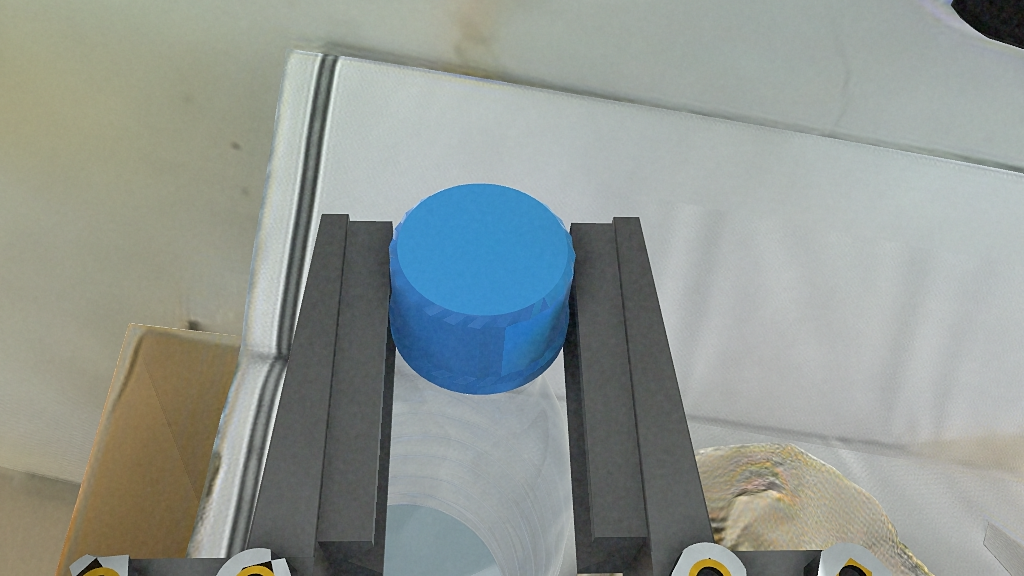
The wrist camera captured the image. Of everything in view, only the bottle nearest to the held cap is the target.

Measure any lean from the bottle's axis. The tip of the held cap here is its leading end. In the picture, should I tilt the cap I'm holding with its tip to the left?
Yes

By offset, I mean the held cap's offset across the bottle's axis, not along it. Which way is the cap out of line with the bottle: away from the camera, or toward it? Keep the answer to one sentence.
It is out of line toward the camera.

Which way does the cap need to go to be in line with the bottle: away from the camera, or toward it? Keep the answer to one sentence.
It needs to go away from the camera.

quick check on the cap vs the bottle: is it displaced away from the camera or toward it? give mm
toward the camera, 2 mm

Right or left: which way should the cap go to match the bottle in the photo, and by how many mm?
Right, 2 mm

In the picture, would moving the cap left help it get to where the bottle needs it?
No
